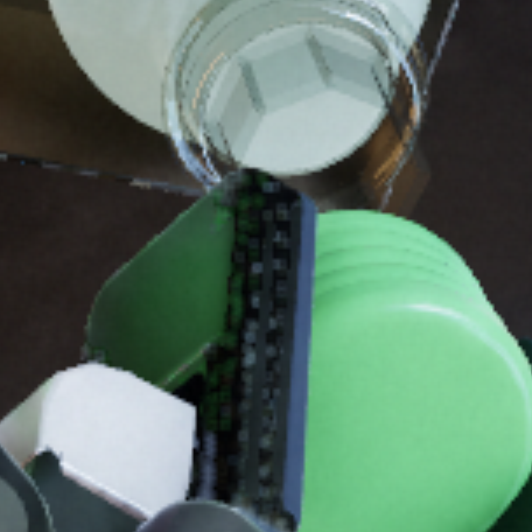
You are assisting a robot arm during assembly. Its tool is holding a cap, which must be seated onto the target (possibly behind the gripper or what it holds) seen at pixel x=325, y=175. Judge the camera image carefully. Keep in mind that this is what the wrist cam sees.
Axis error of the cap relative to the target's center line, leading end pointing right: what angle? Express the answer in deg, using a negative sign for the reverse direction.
-4.3
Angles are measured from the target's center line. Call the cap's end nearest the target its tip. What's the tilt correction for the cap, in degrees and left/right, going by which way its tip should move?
4.3° right
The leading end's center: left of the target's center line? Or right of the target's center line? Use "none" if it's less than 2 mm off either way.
Left
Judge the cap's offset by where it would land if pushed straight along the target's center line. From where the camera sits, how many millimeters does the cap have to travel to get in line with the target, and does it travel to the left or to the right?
4.4 mm, to the right
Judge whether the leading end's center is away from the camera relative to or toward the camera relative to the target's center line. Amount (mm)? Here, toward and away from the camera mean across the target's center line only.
0.7 mm away
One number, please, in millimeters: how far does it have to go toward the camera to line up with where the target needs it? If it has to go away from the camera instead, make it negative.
+0.7 mm
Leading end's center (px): [333, 345]
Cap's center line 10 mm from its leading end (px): [362, 402]
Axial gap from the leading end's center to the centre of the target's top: 30.7 mm
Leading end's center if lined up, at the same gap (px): [381, 321]
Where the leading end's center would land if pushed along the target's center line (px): [284, 196]
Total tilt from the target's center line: 4.3°
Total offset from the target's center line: 4.5 mm
